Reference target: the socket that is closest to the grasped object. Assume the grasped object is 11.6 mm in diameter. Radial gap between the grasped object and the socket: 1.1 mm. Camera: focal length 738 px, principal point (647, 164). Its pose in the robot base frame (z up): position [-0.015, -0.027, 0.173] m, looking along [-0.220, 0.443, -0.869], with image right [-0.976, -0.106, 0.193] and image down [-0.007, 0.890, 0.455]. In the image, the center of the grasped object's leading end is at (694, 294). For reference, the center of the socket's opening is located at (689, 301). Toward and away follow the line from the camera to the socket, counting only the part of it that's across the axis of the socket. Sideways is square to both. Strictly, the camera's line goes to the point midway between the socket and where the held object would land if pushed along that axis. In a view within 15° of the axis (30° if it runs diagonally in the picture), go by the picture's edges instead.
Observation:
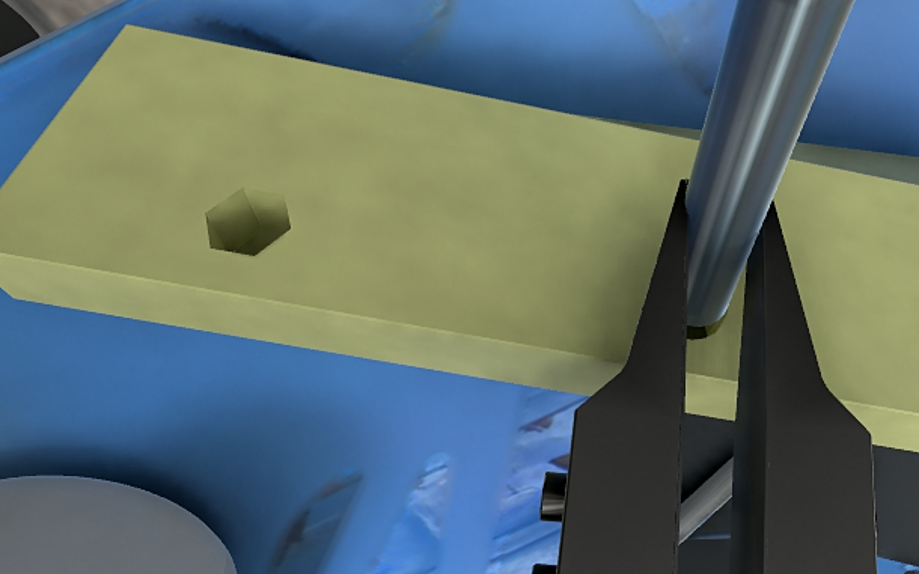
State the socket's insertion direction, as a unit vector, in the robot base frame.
[0.00, 0.88, -0.47]
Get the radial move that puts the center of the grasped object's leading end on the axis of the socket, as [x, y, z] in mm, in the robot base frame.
[0.0, -0.2, -0.5]
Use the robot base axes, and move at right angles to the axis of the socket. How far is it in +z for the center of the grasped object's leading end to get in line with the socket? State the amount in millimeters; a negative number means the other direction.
0
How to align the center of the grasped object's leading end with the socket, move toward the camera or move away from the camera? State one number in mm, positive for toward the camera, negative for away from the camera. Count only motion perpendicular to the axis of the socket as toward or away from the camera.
0
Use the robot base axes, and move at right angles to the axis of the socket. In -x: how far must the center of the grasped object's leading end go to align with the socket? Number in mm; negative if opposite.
0
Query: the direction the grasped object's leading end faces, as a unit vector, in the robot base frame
[-0.07, 0.91, -0.42]
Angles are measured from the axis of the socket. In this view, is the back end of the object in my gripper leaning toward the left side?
Yes
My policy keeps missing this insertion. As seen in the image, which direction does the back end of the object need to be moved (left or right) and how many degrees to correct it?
Right, 5 degrees
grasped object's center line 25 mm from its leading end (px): (723, 210)
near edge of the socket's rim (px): (671, 334)
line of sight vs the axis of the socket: 28 deg
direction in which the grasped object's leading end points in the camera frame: [-0.11, 0.62, 0.78]
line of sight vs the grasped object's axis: 30 deg
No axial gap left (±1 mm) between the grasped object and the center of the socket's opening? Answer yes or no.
no
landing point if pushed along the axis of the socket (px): (689, 304)
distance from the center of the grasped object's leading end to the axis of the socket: 1 mm
